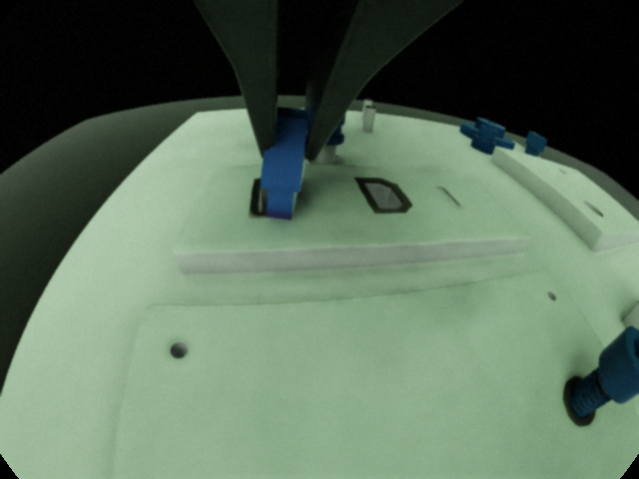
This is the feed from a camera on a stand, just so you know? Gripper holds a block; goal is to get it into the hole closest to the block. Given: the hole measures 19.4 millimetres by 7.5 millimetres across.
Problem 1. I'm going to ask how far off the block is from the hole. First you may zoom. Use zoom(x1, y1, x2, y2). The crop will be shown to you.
zoom(200, 70, 380, 250)
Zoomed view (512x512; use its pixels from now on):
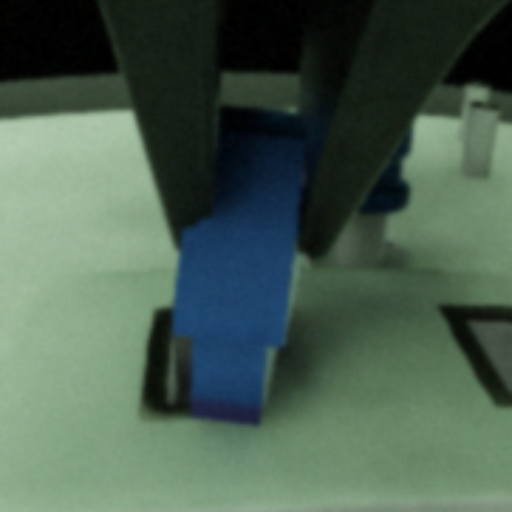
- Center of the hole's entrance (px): (202,354)
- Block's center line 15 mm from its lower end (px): (250,234)
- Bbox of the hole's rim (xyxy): [163, 313, 240, 404]
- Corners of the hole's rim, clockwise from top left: (172,315), (234,313), (240,402), (163,404)
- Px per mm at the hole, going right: 9.2
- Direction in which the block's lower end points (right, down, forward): [-0.13, 0.75, 0.65]
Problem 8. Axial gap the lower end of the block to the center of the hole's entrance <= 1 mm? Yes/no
Yes
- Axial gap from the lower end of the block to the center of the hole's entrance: 0.9 mm
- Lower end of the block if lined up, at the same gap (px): (202,347)
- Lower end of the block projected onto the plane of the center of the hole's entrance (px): (240,376)
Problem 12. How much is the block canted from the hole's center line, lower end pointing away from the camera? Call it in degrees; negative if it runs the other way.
3
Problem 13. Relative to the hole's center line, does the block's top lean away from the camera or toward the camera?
Toward
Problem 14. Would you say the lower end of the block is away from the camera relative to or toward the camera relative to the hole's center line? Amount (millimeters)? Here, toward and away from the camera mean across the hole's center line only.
4.8 mm toward
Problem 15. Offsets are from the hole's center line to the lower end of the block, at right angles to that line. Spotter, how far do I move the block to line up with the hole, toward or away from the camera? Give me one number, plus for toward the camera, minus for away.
-4.8 mm
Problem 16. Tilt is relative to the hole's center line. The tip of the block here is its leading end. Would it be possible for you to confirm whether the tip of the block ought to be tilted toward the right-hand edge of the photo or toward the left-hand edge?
It ought to be tilted toward the right-hand edge.
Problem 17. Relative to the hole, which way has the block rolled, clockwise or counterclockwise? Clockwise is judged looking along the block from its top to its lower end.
Clockwise
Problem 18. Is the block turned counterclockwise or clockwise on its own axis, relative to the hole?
Clockwise
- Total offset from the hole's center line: 6.2 mm
